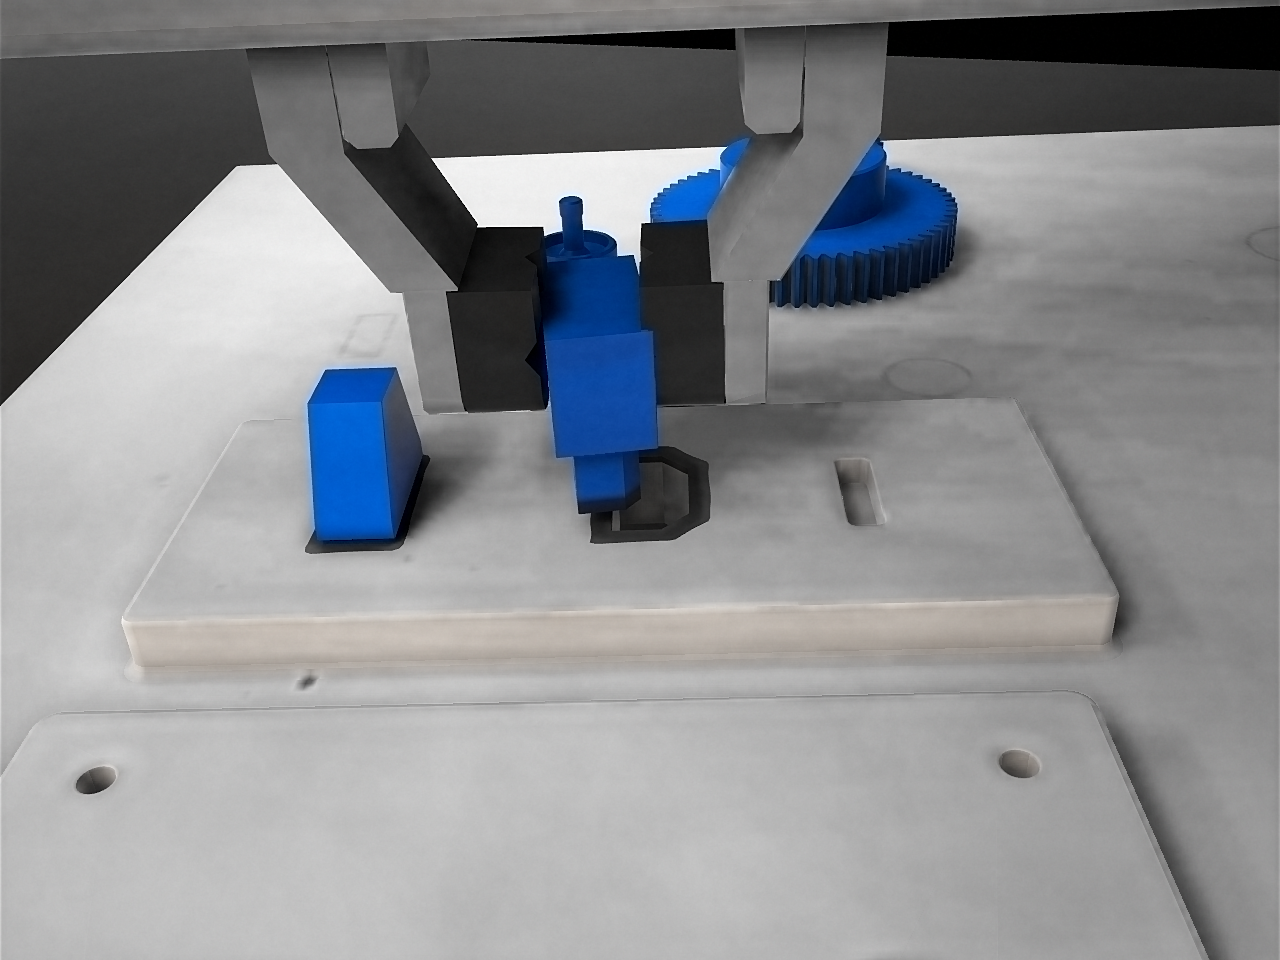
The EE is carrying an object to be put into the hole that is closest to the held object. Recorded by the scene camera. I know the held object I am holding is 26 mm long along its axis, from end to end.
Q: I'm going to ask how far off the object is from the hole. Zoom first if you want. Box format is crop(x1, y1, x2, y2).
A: crop(410, 200, 800, 590)
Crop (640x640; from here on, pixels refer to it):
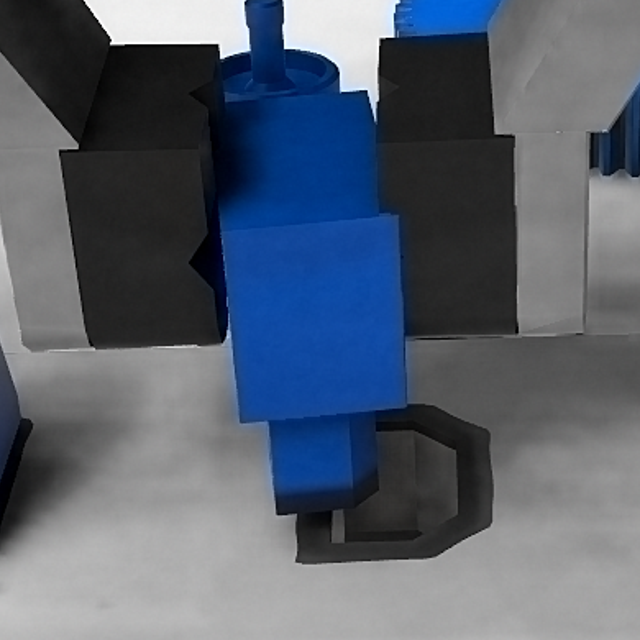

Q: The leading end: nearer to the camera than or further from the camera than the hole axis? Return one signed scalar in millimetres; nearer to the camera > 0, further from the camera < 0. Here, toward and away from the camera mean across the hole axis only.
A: 0.0

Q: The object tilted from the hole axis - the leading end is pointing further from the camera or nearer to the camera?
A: further

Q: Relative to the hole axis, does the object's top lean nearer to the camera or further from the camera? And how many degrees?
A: 4° nearer

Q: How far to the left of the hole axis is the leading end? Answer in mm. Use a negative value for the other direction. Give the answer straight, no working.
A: 5.9

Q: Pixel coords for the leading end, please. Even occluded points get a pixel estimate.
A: [319, 450]

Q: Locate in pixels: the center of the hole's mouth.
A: [395, 479]

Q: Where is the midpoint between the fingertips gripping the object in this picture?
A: [310, 317]

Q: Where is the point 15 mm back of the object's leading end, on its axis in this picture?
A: [307, 287]

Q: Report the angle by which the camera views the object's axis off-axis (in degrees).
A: 56

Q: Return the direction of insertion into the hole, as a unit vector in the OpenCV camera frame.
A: [0.04, 0.86, 0.52]

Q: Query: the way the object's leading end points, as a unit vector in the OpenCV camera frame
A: [0.04, 0.82, 0.57]

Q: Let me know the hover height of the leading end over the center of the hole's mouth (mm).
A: 3.1

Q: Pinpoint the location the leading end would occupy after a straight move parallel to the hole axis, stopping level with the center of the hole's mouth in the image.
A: [322, 483]

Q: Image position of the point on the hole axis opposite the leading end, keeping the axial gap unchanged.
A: [393, 446]

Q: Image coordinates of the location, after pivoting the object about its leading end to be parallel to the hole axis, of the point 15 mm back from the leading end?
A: [308, 281]

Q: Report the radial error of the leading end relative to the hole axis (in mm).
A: 5.9
